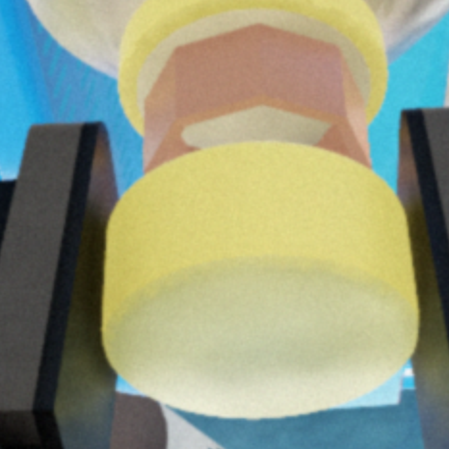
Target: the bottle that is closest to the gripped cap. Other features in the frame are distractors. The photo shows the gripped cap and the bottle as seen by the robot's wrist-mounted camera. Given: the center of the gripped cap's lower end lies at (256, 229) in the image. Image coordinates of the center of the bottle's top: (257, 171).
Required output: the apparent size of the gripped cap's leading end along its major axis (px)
299 px

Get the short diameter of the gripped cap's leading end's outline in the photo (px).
174 px

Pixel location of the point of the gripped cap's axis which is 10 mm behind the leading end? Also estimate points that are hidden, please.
(260, 316)

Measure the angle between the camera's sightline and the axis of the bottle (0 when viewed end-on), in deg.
52°

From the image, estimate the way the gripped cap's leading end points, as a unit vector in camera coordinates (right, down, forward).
[-0.04, -0.81, 0.59]

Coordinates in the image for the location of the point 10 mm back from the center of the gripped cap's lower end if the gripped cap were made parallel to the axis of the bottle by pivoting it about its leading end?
(260, 317)

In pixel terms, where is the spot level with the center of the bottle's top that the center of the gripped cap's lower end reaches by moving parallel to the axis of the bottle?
(252, 150)

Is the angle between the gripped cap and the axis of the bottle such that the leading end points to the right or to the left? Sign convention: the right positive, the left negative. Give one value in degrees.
0

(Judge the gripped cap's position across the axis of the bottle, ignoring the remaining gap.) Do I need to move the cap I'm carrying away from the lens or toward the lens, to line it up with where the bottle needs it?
I need to move it away from the lens.
